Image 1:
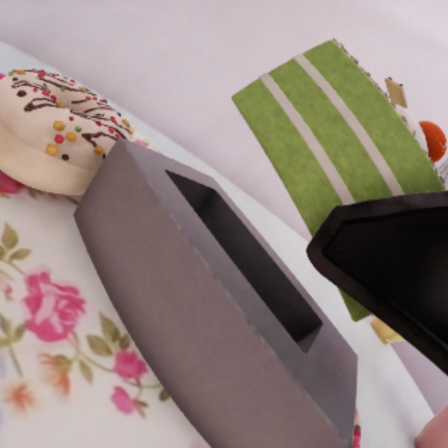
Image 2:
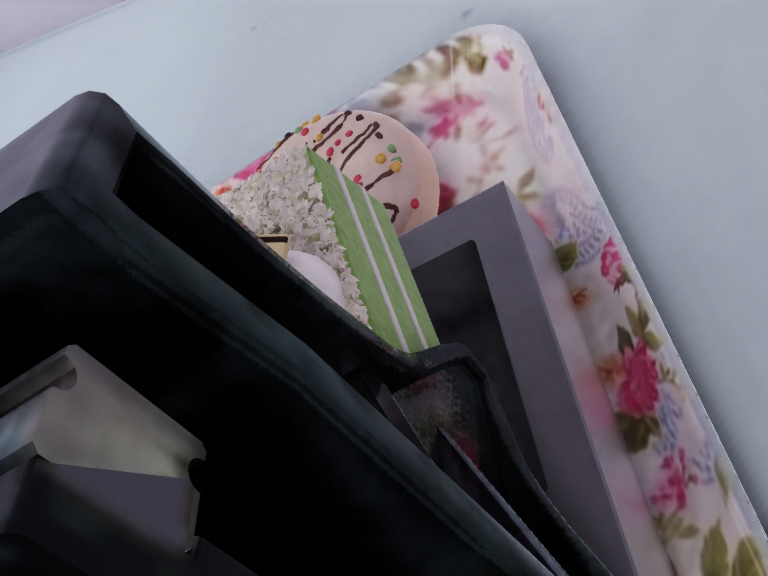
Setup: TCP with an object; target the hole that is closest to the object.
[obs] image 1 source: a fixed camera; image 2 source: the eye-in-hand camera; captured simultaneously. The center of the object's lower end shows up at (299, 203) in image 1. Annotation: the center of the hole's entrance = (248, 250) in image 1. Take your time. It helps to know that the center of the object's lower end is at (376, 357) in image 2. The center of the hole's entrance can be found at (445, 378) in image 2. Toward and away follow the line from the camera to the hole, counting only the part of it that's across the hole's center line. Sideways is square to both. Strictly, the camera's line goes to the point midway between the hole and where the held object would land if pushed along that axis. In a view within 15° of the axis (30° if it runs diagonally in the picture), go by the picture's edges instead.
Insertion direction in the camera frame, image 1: [-0.71, 0.63, 0.32]
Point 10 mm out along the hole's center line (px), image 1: (272, 228)
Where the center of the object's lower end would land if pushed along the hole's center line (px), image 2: (426, 394)
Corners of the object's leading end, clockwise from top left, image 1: (228, 95), (263, 134), (351, 298), (354, 325)
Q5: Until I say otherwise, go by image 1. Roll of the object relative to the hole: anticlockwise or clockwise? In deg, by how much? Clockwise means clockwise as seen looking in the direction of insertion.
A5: 3° anticlockwise
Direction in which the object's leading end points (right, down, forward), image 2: [0.46, 0.27, 0.84]
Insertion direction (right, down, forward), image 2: [0.53, 0.46, 0.72]
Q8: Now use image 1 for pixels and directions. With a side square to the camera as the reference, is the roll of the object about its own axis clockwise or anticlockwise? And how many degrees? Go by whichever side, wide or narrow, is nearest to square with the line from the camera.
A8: 12° clockwise
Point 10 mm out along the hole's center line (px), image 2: (423, 360)
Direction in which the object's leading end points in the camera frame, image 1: [-0.83, 0.44, 0.34]
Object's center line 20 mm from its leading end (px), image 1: (364, 168)
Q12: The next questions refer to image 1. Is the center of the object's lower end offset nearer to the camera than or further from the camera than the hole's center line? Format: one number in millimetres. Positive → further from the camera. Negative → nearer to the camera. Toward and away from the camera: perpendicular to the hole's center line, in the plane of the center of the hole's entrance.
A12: -5.7
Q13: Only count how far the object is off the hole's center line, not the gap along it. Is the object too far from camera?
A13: No
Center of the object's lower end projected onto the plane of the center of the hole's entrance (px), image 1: (244, 254)
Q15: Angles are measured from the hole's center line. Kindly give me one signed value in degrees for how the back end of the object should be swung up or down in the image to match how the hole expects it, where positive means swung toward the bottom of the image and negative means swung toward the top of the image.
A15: -13°
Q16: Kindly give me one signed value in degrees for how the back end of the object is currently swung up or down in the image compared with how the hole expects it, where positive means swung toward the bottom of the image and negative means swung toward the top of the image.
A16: +13°
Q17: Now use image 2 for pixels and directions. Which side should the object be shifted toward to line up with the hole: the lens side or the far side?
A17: the lens side
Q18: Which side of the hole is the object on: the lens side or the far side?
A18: the far side
